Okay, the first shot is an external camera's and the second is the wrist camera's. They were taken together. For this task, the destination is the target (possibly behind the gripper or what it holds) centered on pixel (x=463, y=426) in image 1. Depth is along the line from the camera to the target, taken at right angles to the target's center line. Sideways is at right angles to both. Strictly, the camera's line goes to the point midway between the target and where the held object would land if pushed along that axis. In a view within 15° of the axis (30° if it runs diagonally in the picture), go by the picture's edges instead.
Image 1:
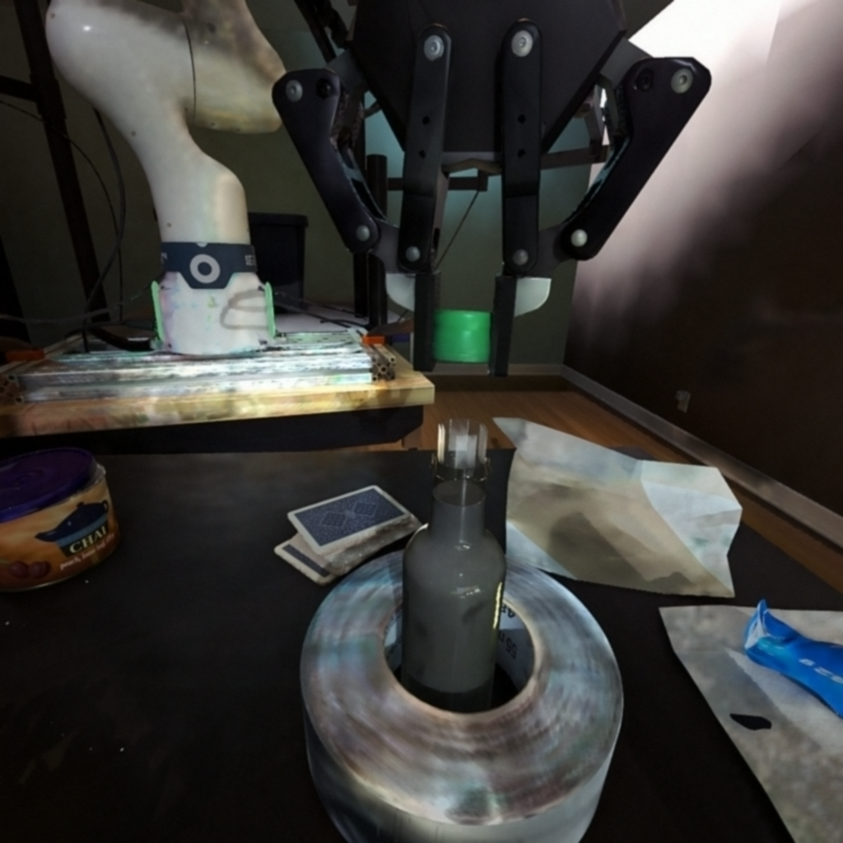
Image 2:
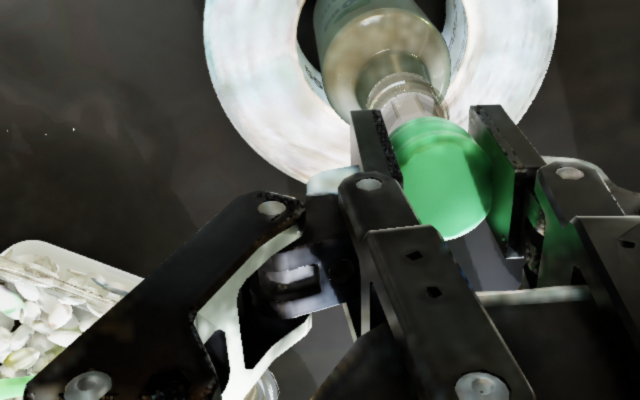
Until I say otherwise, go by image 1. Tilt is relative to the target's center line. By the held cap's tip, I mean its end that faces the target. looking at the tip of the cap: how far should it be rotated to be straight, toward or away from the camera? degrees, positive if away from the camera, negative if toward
+6°
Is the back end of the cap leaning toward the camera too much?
No
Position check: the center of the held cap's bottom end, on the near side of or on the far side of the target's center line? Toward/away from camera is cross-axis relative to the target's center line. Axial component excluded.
far side
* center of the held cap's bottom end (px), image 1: [460, 358]
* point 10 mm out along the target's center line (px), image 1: [464, 403]
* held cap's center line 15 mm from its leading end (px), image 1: [463, 320]
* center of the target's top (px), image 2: [418, 143]
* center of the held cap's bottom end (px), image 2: [426, 165]
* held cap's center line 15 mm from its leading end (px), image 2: [439, 186]
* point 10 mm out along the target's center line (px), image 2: [424, 158]
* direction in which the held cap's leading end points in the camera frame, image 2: [-0.05, -0.36, 0.93]
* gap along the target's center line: 27.2 mm
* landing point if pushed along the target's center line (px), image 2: [408, 125]
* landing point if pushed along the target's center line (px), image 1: [457, 421]
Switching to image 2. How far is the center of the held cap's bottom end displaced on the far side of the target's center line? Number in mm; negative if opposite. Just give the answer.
-6.6
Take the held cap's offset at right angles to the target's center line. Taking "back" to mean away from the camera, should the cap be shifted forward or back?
back
